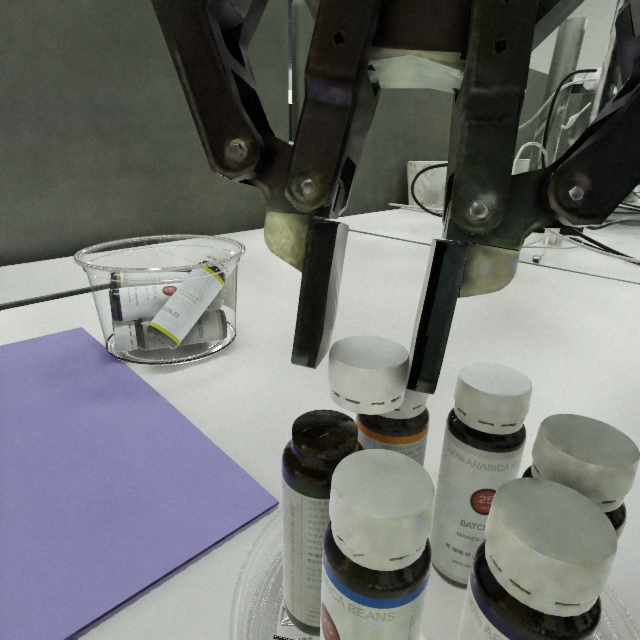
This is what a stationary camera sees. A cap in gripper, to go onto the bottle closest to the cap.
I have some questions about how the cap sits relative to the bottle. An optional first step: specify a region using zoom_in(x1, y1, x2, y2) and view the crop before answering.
zoom_in(200, 260, 470, 530)
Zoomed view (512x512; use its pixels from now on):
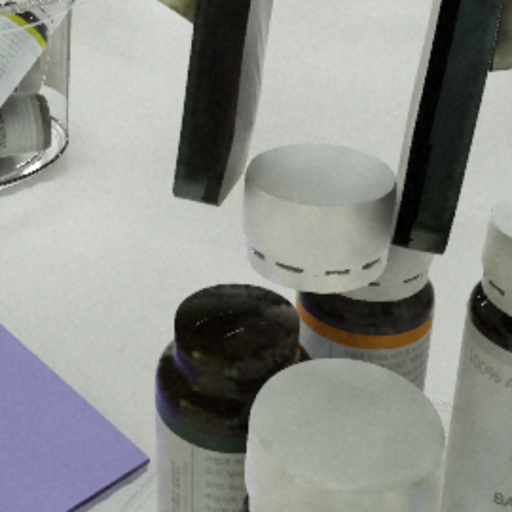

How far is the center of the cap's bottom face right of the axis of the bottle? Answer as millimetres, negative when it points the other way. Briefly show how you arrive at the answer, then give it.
Bottom at (315, 254), bottle at (237, 318)
Gap along the axis ≈ 8.0 mm
Pushed straight on, it lands at (312, 300)
Its miss has a component of 74.0 px right
Scale that way ≈ 6.78 px/mm
Offset = 74.0 / 6.78 = 10.9 mm
Final answer: 10.9

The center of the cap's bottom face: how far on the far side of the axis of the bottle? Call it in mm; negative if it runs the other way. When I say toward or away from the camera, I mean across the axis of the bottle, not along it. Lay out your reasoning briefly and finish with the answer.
Bottom at (315, 254), bottle at (237, 318)
Gap along the axis ≈ 8.0 mm
Pushed straight on, it lands at (312, 300)
Its miss has a component of 23.0 px away from the camera
Scale that way ≈ 3.96 px/mm
Offset = 23.0 / 3.96 = 5.8 mm
Final answer: 5.8

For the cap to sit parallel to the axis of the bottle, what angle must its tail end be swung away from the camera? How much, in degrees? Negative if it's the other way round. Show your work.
Bottom at (315, 254)
10 mm back along its center line: (319, 193)
If it were straight, that would be at (319, 193)
The difference has a component of 0.2 px away from the camera
At about 3.2 px/mm, that's 0.2 / 3.2 = 0.1 mm
Its tail end leans asin(0.1 / 10) = 1° that way, so its bottom points towards the camera
Final answer: -1

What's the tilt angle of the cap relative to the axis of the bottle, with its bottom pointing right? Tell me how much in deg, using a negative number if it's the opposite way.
0

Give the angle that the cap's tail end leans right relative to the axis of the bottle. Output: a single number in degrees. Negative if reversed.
0

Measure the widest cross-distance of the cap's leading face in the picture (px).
141 px

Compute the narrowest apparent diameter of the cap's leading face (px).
73 px

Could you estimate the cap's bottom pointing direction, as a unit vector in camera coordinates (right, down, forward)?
[-0.02, 0.93, 0.36]

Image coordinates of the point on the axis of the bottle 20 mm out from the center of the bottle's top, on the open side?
(240, 195)

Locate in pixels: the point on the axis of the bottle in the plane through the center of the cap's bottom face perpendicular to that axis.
(238, 271)
